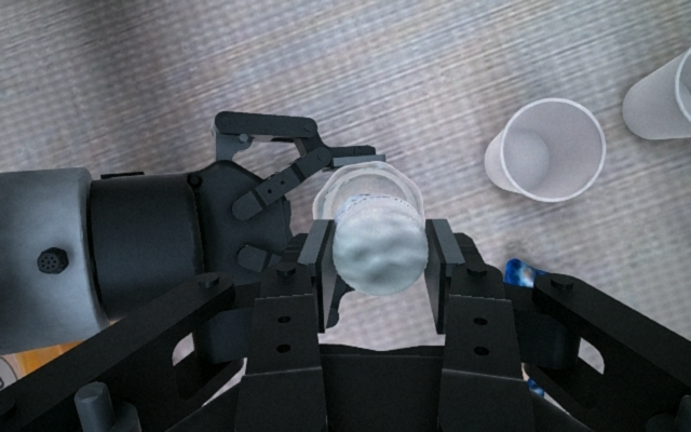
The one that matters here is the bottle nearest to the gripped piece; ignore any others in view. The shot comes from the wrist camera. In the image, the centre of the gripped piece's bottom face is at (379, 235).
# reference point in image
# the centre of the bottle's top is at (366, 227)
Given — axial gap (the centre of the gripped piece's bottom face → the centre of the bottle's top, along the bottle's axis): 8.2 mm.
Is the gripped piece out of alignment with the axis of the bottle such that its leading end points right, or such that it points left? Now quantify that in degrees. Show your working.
Leading end at (379, 235)
10 mm back along its center line: (380, 246)
If it were straight, that would be at (380, 237)
The difference has a component of 0.3 px left
At about 2.98 px/mm, that's 0.3 / 2.98 = 0.1 mm
Its back end leans asin(0.1 / 10) = 1° that way, so its leading end points right
So: 1° right
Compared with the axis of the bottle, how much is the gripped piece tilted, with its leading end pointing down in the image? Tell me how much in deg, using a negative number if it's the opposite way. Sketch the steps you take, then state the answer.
Leading end at (379, 235)
10 mm back along its center line: (380, 246)
If it were straight, that would be at (380, 237)
The difference has a component of 9.7 px down in the image
At about 2.97 px/mm, that's 9.7 / 2.97 = 3.3 mm
Its back end leans asin(3.3 / 10) = 19° that way, so its leading end points up in the image
So: -19
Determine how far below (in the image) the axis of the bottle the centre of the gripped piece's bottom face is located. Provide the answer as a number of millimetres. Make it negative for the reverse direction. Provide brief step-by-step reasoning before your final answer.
Leading end at (379, 235), bottle at (366, 227)
Gap along the axis ≈ 8.2 mm
Pushed straight on, it lands at (379, 233)
Its miss has a component of 6.3 px down in the image
Scale that way ≈ 2.67 px/mm
Offset = 6.3 / 2.67 = 2.4 mm
So: 2.4
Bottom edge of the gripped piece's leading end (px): (379, 274)
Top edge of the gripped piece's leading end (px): (380, 193)
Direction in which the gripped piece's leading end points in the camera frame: [0.07, -0.36, 0.93]
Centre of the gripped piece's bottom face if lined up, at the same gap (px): (366, 228)
